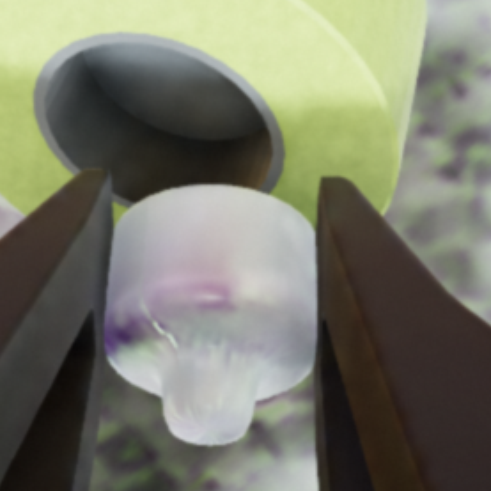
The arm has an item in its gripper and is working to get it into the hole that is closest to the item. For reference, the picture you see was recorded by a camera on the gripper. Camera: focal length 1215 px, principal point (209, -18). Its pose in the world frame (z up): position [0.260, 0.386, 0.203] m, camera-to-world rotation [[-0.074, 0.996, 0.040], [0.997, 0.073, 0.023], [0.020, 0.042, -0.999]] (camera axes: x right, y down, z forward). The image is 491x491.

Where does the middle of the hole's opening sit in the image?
(156, 132)
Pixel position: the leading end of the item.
(215, 244)
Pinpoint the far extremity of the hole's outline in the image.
(133, 203)
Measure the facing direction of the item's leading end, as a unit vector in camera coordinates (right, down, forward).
[0.04, -0.69, 0.73]
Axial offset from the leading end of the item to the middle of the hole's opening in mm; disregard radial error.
11.6 mm
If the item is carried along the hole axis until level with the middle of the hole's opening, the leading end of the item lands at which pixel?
(240, 166)
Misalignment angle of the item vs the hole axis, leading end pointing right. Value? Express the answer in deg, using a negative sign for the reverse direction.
-13
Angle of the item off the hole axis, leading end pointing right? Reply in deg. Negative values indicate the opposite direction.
-13
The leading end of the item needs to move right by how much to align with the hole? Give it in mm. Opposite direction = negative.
-10.4
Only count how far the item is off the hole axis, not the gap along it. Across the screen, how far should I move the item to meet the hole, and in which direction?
10.4 mm to the left
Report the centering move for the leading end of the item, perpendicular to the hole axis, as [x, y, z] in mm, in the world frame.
[-3.2, -9.9, -0.4]
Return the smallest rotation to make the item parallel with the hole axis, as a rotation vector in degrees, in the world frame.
[10, -3, -8]
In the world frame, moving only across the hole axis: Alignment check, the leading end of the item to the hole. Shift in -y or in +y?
-y
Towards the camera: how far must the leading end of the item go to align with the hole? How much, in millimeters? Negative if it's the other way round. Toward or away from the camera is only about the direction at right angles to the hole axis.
+0.5
